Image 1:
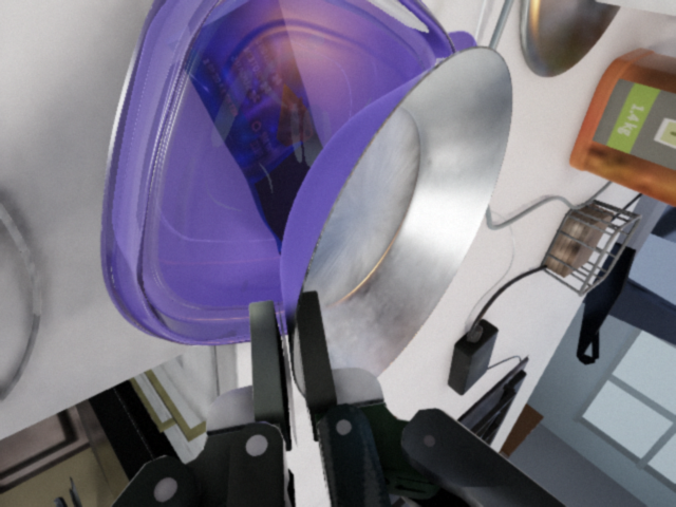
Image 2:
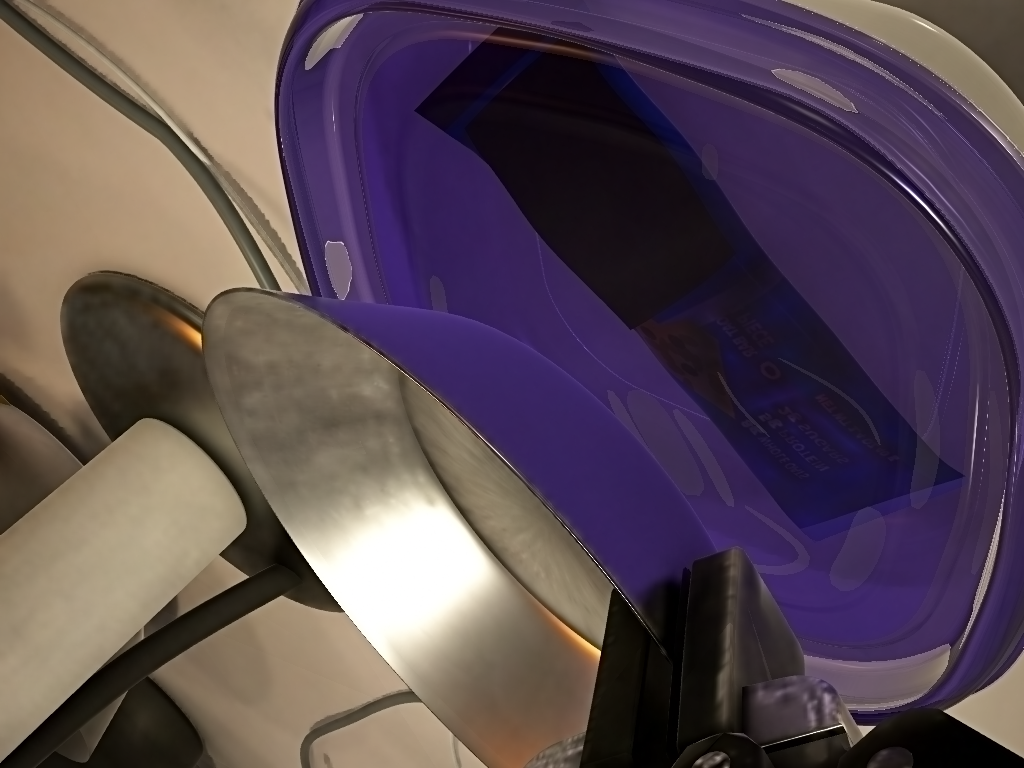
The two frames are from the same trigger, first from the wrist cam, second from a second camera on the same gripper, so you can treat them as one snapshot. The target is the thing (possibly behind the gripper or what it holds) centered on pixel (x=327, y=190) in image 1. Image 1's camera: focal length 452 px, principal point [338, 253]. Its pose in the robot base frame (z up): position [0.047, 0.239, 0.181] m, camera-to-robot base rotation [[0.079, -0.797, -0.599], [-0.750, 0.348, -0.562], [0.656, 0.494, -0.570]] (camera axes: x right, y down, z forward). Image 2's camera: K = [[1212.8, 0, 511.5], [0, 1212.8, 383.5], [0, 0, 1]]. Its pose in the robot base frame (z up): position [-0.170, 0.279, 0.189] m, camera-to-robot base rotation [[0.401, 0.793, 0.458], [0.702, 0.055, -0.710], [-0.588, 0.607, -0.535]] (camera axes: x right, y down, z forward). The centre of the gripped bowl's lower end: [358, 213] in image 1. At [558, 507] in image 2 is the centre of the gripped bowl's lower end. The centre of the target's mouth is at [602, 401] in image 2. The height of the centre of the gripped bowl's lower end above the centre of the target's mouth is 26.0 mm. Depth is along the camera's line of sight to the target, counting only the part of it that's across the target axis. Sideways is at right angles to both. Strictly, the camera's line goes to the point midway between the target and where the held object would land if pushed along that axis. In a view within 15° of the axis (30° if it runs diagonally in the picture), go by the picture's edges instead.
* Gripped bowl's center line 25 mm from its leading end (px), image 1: [412, 240]
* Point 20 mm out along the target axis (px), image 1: [358, 211]
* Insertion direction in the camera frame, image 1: [-0.66, -0.49, 0.57]
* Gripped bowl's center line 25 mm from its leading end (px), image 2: [461, 596]
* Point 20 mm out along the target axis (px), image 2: [544, 466]
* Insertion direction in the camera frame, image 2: [0.59, -0.61, 0.54]
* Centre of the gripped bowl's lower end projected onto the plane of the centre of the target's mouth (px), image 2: [633, 419]
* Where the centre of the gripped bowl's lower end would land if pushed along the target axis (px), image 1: [316, 186]
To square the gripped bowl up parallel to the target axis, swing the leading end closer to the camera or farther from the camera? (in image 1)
Farther
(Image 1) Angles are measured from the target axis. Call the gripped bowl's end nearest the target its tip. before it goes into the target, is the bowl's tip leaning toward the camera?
yes
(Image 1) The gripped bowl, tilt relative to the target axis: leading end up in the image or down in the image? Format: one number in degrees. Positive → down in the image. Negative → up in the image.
6
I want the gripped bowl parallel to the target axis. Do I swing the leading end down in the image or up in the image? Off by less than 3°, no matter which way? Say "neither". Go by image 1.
Up
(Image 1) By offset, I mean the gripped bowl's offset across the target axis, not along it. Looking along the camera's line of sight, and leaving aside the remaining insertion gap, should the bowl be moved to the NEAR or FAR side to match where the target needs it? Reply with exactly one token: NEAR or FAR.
FAR
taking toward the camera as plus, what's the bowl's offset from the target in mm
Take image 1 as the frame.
+7 mm
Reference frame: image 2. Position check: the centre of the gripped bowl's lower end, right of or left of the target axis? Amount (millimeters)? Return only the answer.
Right, 7 mm
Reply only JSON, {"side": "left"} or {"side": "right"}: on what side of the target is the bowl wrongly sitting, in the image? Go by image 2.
{"side": "right"}
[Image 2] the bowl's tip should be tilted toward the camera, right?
no
